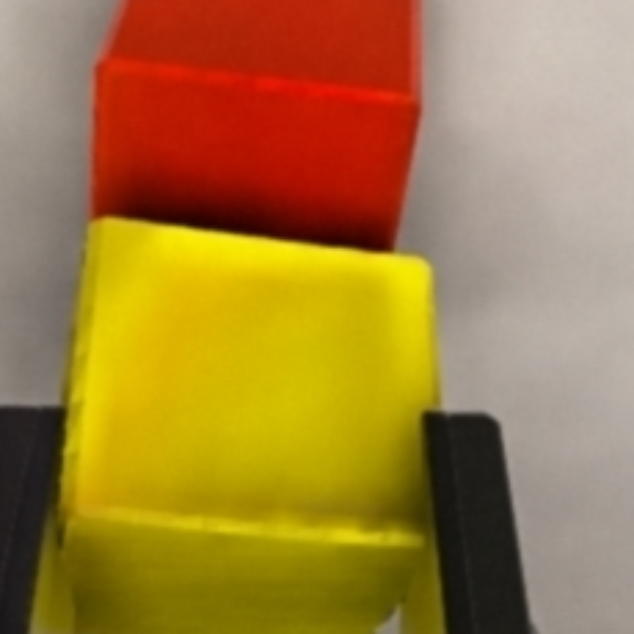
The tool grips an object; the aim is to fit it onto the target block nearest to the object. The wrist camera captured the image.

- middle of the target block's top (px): [243, 210]
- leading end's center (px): [234, 323]
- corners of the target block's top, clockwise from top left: [90, 58], [425, 101], [379, 341], [86, 302]
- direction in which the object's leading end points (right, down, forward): [0.00, -0.69, 0.73]
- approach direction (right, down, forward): [0.08, -0.48, 0.87]
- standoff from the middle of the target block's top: 5.6 mm
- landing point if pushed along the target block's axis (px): [240, 284]
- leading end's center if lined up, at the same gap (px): [237, 249]

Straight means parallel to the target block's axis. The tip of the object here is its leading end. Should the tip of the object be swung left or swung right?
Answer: It should be swung right.

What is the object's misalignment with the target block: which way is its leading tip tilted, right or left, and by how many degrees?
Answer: Left, 7 degrees

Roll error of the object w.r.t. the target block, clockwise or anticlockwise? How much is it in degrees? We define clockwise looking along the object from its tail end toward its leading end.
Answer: 8° clockwise

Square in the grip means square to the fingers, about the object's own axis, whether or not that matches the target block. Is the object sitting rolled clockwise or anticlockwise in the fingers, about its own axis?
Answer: clockwise

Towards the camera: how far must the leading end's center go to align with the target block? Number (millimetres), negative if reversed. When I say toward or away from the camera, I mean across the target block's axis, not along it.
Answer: 9.2

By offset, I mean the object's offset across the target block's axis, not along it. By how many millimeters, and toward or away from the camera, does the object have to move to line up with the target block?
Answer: 9.2 mm toward the camera.

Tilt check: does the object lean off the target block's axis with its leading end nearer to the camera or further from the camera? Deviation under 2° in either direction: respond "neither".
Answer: nearer

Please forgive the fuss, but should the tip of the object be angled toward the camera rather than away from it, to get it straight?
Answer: No
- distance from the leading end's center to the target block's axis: 9.3 mm
